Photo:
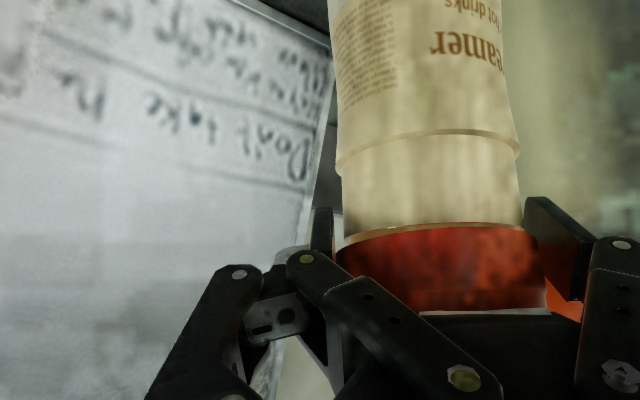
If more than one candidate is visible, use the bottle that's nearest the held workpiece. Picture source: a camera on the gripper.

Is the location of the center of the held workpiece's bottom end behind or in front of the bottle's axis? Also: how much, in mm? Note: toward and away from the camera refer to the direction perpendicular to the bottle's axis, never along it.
Can't tell exactly from this view: probably between 7.0 mm in front and 5.0 mm behind. I'd look again from closer, or from another side.

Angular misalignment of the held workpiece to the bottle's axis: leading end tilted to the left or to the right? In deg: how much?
2° left

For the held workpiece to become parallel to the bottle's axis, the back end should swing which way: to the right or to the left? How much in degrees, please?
2° left

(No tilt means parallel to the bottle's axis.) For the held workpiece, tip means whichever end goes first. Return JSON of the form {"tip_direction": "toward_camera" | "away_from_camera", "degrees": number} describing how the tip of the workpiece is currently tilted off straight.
{"tip_direction": "away_from_camera", "degrees": 5}

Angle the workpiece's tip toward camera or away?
toward

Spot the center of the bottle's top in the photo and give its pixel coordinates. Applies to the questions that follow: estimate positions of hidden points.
x=428, y=238

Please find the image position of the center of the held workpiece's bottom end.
x=429, y=252

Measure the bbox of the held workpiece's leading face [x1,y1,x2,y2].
[333, 226, 536, 268]

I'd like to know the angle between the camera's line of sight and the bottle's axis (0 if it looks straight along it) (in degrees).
82

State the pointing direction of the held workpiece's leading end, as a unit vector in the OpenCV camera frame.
[-0.03, -0.94, 0.33]

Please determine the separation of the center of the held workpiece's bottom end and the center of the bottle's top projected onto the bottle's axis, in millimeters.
5.9

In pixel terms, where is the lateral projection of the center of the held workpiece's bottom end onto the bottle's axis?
x=429, y=253

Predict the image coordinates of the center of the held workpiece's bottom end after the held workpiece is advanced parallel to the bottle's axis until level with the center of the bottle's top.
x=428, y=237
